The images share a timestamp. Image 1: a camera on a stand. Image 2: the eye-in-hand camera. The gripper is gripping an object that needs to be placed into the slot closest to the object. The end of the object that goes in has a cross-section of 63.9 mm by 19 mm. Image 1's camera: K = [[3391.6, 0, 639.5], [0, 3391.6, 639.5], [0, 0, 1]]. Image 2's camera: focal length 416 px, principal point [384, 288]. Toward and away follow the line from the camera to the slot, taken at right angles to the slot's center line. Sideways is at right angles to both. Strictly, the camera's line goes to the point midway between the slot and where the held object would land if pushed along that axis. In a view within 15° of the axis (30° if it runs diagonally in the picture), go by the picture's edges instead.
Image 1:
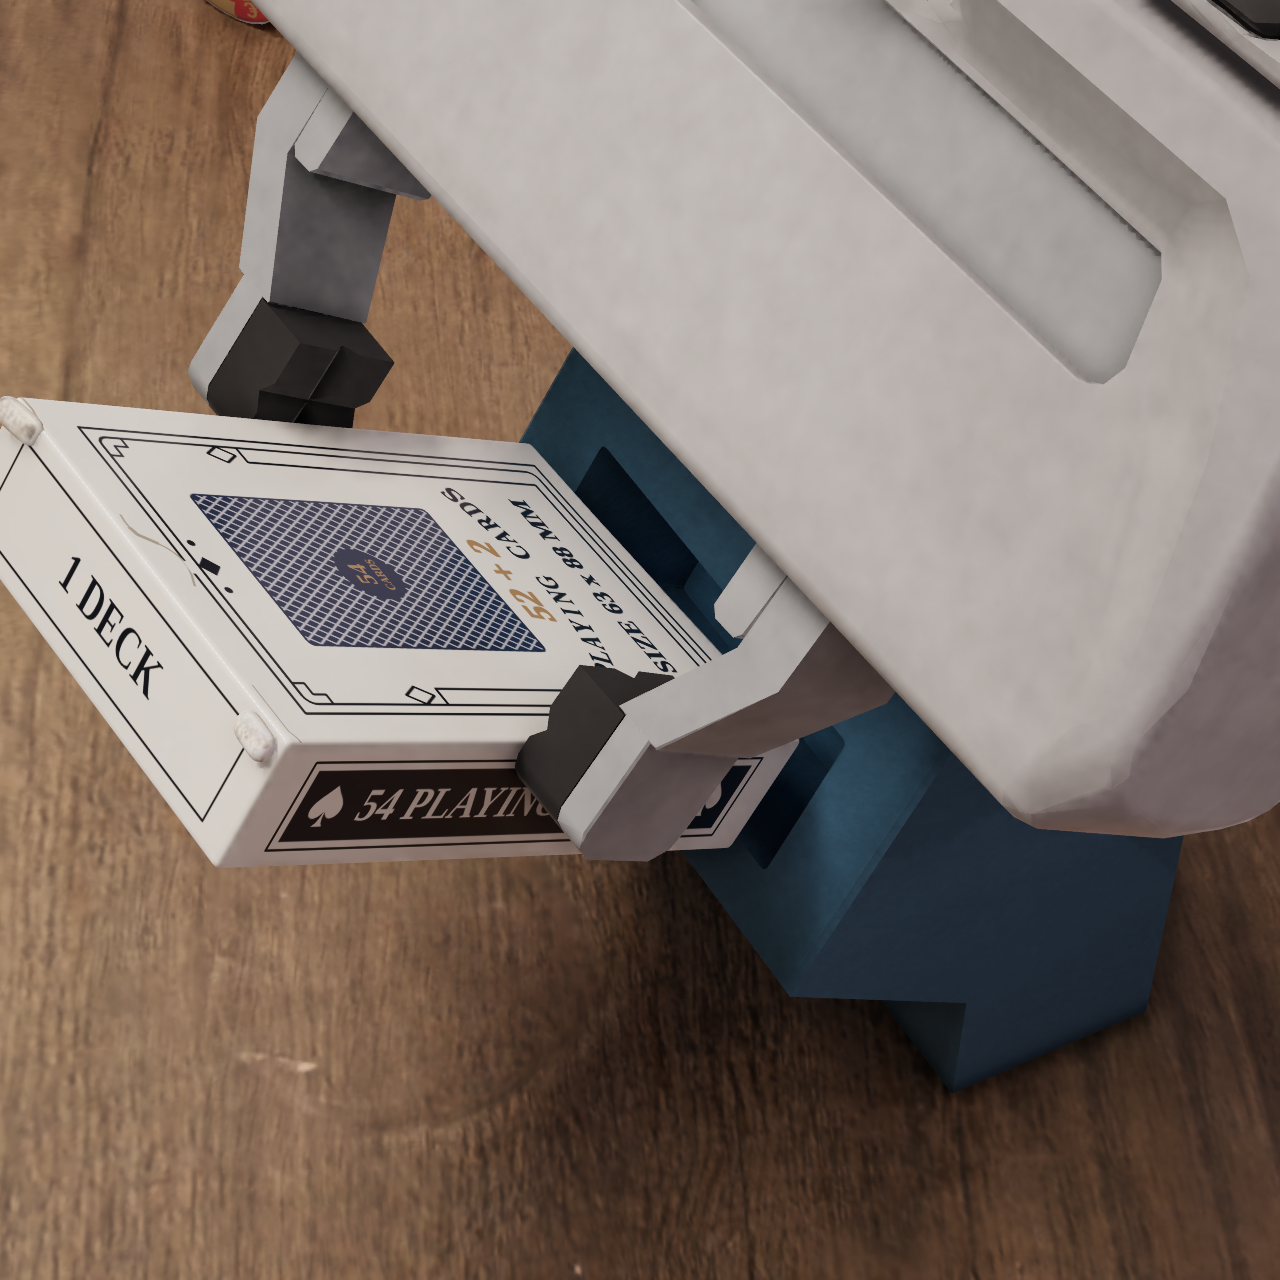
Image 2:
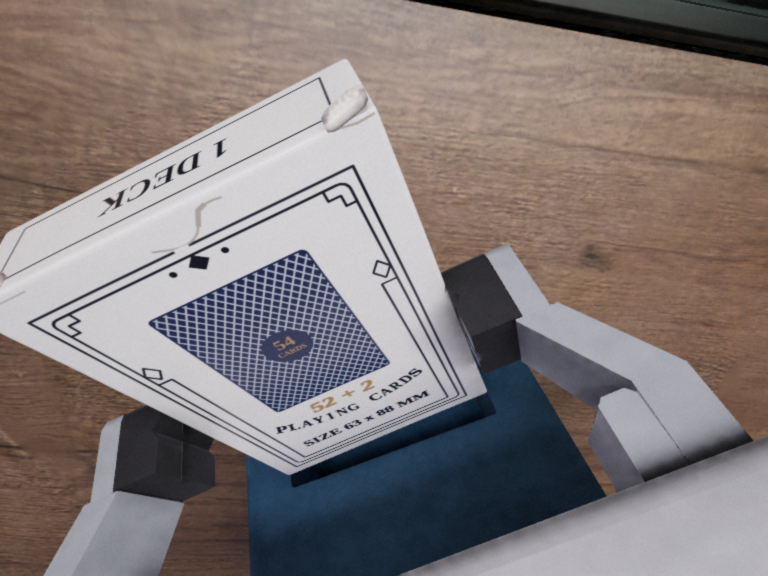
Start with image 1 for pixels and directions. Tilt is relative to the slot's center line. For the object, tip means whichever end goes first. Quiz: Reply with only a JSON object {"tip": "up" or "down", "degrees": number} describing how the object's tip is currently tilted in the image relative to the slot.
{"tip": "up", "degrees": 3.8}

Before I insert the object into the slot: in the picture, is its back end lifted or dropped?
Dropped

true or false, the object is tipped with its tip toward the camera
false

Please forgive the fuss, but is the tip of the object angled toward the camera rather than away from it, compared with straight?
No

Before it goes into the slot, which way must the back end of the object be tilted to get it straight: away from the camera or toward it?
The back end must be tilted 6.7° away from the camera.
